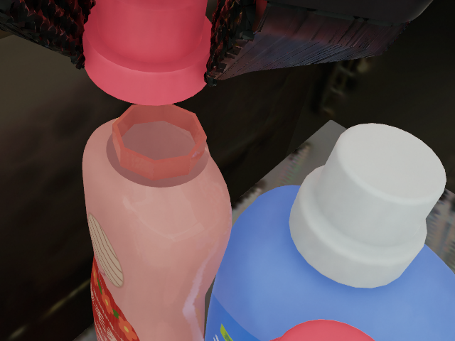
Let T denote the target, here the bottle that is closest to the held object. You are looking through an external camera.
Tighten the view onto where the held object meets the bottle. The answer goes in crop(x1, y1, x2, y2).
crop(10, 0, 280, 270)
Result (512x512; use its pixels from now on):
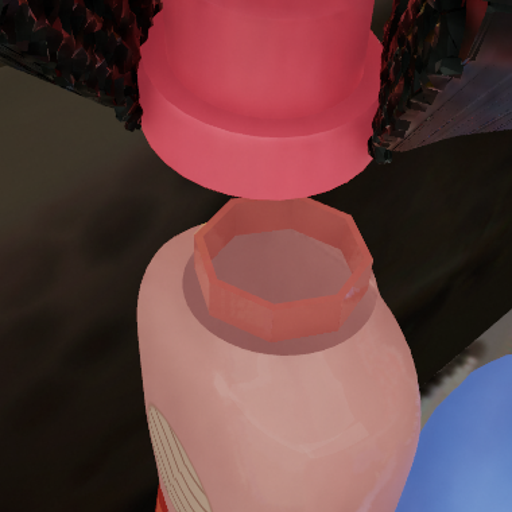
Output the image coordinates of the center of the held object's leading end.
(264,112)
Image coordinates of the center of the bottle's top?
(284,246)
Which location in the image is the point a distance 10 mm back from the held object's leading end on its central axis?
(266,58)
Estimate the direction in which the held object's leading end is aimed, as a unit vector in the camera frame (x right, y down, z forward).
[-0.17, 0.59, 0.79]
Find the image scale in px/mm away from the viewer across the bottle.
3.9
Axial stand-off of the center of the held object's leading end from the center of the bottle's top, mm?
26.5 mm
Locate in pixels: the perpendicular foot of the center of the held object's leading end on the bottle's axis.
(294,117)
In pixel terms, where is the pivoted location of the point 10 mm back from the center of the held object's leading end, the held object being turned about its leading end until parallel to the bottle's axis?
(267,53)
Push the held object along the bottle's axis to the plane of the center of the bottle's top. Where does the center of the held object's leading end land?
(257,243)
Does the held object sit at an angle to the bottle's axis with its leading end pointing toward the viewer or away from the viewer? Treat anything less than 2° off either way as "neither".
Away
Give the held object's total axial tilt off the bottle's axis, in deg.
7
